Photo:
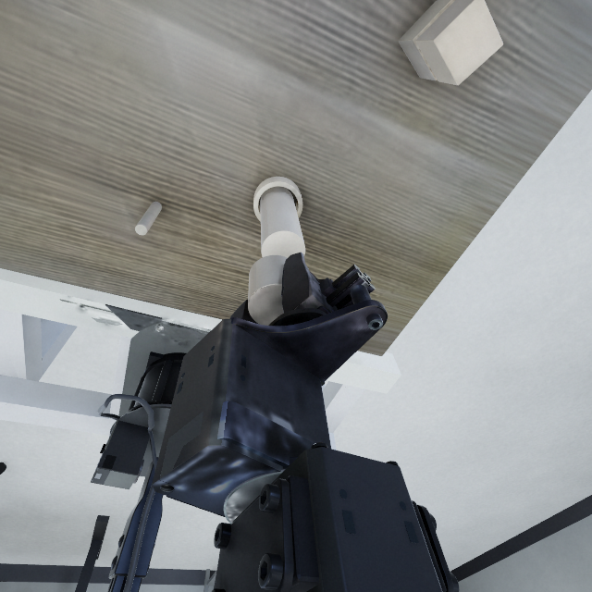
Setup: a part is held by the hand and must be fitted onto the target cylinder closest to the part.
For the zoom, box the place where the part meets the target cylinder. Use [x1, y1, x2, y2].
[220, 210, 340, 330]
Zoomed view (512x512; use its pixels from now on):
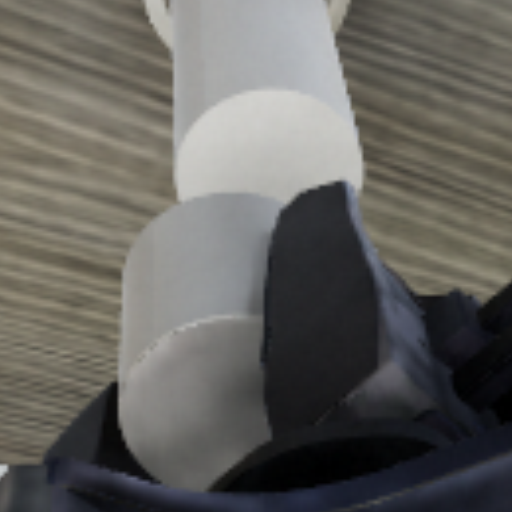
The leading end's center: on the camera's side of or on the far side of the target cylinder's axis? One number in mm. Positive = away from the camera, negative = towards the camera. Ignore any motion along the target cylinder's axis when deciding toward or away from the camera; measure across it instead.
-1
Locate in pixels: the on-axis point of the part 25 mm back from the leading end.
(241,396)
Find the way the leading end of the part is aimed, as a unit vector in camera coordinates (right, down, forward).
[-0.10, -0.58, 0.81]
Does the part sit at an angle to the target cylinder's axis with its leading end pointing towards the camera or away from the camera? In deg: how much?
0°
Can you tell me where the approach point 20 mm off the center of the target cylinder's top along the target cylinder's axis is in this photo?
(277,244)
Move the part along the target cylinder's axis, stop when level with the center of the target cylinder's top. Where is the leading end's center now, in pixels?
(224,175)
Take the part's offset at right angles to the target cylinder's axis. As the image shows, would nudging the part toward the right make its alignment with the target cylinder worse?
No
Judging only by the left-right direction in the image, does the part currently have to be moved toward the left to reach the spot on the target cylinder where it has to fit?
No
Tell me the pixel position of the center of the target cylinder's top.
(269,176)
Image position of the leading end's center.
(231,285)
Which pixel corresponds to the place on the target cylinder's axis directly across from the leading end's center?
(282,286)
